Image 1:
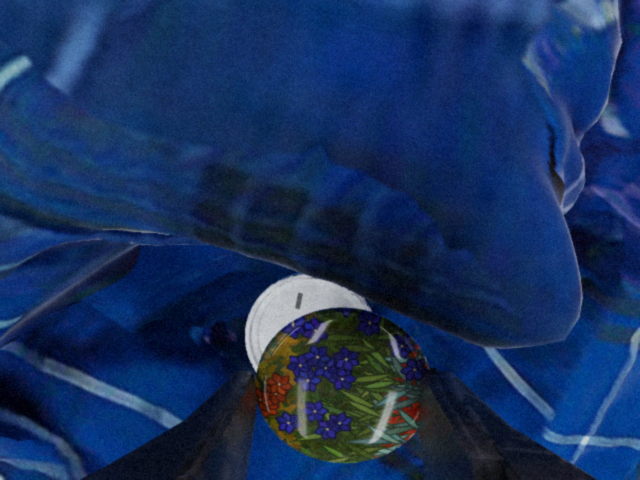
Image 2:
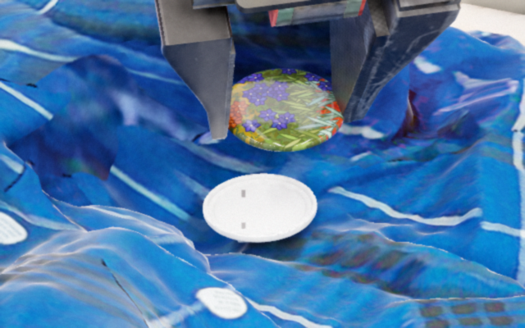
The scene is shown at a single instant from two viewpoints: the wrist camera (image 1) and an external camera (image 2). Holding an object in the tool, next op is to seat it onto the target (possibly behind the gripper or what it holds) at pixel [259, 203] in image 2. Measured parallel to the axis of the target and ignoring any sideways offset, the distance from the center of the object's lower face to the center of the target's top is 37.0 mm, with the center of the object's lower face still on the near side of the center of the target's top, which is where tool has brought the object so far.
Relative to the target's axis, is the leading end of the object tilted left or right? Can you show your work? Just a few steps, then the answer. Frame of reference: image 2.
Leading end at (283, 111)
10 mm back along its center line: (283, 90)
If it were straight, that would be at (282, 87)
The difference has a component of 1.1 px right
At about 2.87 px/mm, that's 1.1 / 2.87 = 0.4 mm
Its tail end leans asin(0.4 / 10) = 2° that way, so its leading end points left
So: Left
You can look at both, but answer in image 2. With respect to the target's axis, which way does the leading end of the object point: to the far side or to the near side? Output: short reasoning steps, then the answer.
If it were straight, the object would be seen about 60° from end-on
It's seen about 50° from end-on
Its tail end leans 60 - 50 = 10° to the near side, so its leading end points to the far side
So: Far side
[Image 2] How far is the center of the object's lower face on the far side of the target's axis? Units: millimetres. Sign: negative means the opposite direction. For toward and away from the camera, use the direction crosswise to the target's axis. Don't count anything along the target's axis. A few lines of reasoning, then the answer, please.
Image 2: leading end at (283, 111), target at (259, 203)
Image 1: leading end at (343, 385), target at (310, 338)
Let g be the gap along the axis, d the offset away from image 2's camera, and s the offset to the right in image 2
s ≈ 10.3 mm
In image 2 it looks 31.8 mm out along the axis: 0.83 g + 0.55 d - 0.01 s = 31.8
In image 1 it looks 9.6 mm out along the axis: 0.31 g - 0.95 d - 0.01 s = 9.6
Solving: g = 37.2 mm, d = 1.9 mm
So: +1.9
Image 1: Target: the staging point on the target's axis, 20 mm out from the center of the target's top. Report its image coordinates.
(306, 361)
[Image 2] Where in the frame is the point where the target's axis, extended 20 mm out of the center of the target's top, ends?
(257, 157)
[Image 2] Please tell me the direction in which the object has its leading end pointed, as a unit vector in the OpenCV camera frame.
[0.00, 0.74, 0.67]
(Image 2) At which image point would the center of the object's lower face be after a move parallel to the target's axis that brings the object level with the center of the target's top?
(287, 199)
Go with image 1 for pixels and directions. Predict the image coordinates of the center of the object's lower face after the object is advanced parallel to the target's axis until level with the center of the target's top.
(344, 339)
